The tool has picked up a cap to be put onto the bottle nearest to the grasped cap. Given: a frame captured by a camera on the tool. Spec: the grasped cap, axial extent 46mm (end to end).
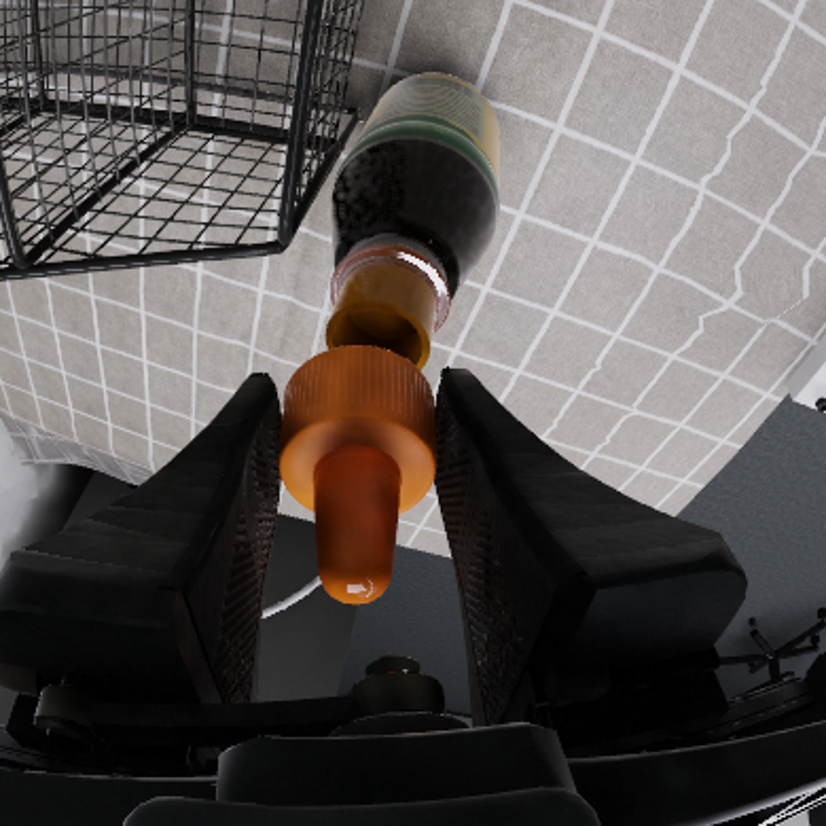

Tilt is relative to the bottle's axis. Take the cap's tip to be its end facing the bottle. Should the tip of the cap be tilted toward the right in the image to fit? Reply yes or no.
yes

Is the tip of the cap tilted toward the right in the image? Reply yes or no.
no

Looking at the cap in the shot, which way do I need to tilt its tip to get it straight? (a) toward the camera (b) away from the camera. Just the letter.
a

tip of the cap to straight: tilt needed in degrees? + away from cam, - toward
-9.4°

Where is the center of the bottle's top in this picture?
[376, 344]

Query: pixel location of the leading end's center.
[358, 406]

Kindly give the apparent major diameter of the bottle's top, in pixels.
107

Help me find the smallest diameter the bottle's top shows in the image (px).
79

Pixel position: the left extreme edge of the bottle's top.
[324, 330]

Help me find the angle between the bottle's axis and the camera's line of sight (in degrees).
41.9

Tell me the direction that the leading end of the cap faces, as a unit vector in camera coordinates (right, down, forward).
[0.02, -0.58, 0.82]

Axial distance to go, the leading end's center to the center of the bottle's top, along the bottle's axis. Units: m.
0.020 m

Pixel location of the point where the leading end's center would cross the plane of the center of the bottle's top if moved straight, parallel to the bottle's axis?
[375, 345]

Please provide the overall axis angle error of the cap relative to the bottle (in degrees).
12.8
